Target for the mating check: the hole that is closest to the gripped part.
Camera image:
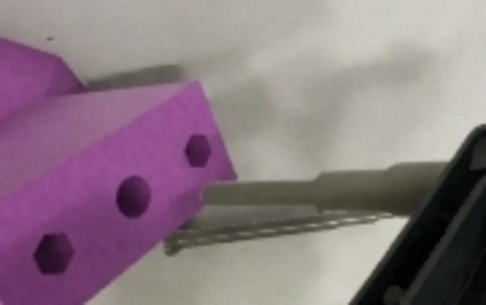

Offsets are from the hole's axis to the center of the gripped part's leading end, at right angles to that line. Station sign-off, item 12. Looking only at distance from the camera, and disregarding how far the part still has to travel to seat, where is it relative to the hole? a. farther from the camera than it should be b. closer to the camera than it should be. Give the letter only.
b
